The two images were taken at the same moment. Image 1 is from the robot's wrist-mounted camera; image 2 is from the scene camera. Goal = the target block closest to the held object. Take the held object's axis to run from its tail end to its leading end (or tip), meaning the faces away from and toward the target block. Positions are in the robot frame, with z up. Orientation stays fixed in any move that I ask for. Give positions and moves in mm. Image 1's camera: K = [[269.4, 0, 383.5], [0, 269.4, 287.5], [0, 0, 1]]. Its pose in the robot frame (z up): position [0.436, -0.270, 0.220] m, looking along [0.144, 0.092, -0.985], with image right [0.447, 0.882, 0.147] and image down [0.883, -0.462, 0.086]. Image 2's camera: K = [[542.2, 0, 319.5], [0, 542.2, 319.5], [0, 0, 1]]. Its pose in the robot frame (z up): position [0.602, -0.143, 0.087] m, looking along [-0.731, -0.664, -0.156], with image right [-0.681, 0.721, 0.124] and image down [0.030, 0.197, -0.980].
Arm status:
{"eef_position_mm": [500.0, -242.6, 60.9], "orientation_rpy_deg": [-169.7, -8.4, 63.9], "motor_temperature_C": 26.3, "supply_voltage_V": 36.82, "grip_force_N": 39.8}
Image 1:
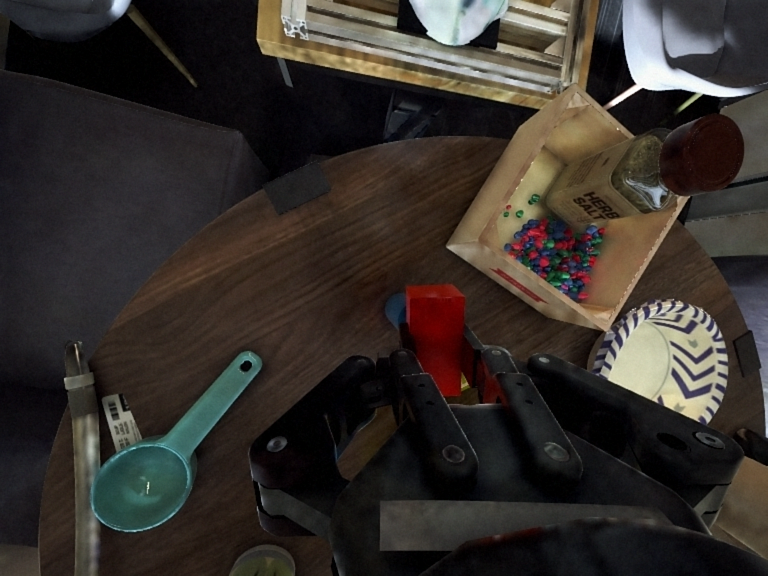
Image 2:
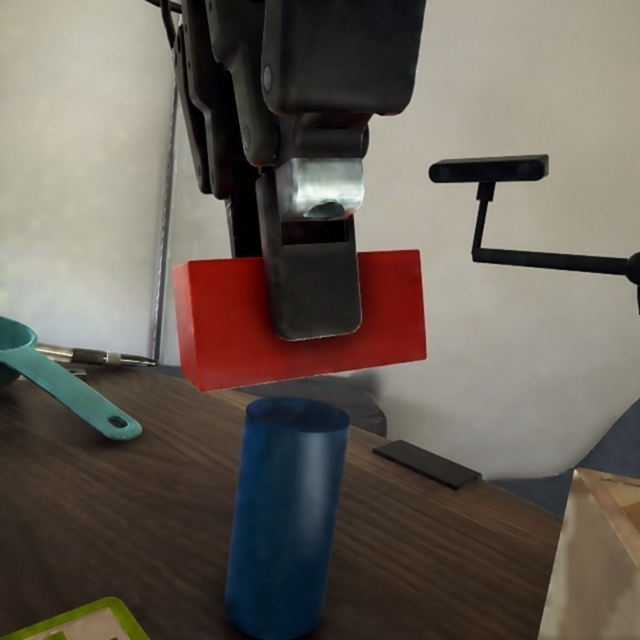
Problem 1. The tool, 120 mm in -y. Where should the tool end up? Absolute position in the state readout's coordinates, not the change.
[500.0, -362.6, 60.9]
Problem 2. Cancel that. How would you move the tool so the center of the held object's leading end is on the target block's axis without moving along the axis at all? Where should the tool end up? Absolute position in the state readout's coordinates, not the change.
[496.9, -244.9, 60.9]
